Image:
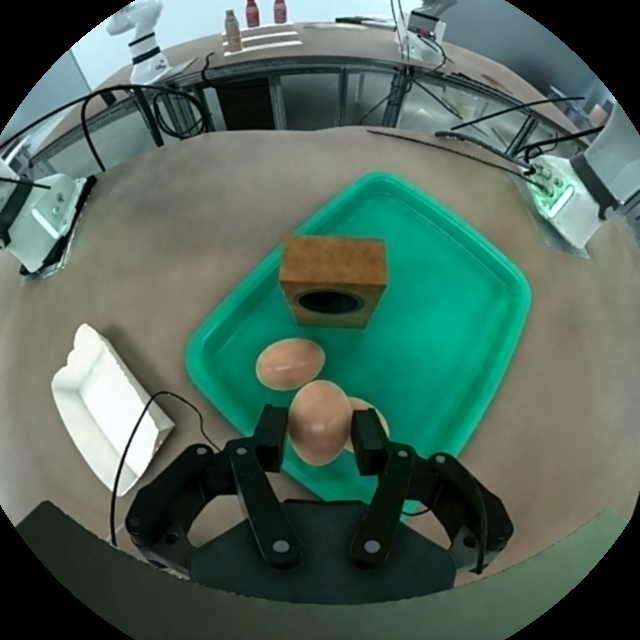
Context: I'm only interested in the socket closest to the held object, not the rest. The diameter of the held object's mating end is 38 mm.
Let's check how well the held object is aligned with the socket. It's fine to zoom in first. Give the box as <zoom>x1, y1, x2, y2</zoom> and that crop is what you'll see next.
<zoom>210, 250, 470, 510</zoom>
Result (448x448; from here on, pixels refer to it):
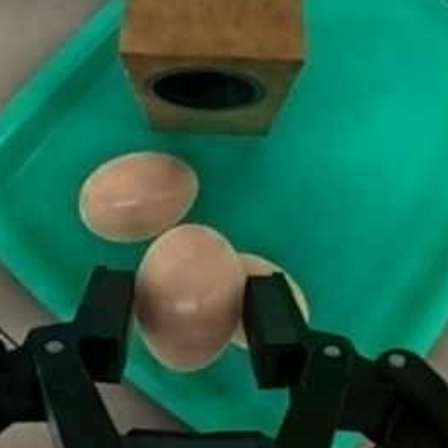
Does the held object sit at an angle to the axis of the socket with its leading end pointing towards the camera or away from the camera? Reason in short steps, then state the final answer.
If it were straight, the held object would be seen about 87° from end-on
It's seen about 93° from end-on
Its tail end leans 93 - 87 = 6° away from the camera, so its leading end points towards the camera
Answer: Towards
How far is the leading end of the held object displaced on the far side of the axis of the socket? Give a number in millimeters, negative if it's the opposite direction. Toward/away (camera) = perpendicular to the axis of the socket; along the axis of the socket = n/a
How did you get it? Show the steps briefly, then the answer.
Leading end at [195, 224], socket at [204, 92]
Gap along the axis ≈ 53.4 mm
Pushed straight in, it lands at [202, 94]
Its miss has a component of 2.3 px away from the camera
Scale that way ≈ 0.85 px/mm
Offset = 2.3 / 0.85 = 2.7 mm
Answer: 2.7
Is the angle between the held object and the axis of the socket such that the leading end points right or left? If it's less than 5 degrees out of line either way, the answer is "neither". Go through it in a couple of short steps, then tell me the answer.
Leading end at [195, 224]
50 mm back along its center line: [185, 346]
If it were straight, that would be at [187, 350]
The difference has a component of 3.0 px left
At about 2.58 px/mm, that's 3.0 / 2.58 = 1.2 mm
Its tail end leans asin(1.2 / 50) = 1° that way, so its leading end points right
Answer: neither
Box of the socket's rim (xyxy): [152, 71, 255, 108]
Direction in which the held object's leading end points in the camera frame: [0.08, -0.98, 0.18]
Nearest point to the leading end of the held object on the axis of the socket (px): [197, 224]
